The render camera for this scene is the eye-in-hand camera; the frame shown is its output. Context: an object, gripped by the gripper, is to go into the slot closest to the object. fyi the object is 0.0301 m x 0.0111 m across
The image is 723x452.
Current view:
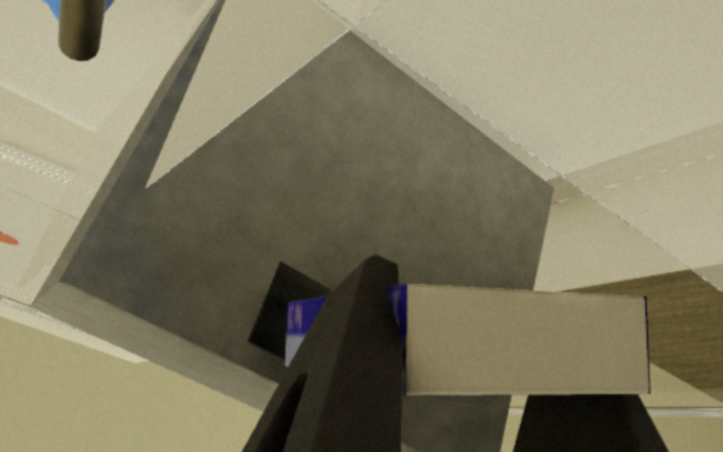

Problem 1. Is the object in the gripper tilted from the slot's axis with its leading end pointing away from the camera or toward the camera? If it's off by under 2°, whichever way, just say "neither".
Away

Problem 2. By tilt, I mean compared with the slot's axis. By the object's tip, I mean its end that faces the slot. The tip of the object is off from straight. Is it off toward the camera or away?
away

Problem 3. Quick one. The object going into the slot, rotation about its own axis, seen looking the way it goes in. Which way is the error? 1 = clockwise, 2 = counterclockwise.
2

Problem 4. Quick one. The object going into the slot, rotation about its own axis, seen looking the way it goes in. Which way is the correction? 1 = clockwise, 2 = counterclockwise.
1

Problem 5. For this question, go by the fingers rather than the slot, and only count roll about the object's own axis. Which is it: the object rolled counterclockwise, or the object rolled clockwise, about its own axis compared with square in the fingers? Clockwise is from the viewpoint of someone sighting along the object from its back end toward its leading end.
Counterclockwise

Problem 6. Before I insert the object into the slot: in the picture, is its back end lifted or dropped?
Dropped

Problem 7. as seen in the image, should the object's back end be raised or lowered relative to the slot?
it should be raised.

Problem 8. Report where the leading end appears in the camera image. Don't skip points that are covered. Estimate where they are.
(367, 336)

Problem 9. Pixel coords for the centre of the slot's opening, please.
(341, 340)

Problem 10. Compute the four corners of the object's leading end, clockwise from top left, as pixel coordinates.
(287, 302), (442, 308), (441, 368), (284, 366)

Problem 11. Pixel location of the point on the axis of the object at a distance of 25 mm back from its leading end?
(425, 338)

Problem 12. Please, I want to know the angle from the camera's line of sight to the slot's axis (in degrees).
32

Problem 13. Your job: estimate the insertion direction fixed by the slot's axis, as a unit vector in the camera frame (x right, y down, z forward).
[-0.55, 0.23, 0.80]

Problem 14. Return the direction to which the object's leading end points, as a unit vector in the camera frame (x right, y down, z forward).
[-0.33, 0.14, 0.93]

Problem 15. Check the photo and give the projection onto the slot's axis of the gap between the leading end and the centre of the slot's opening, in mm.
8.6

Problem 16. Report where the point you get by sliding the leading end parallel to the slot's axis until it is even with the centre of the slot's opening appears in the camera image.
(342, 340)
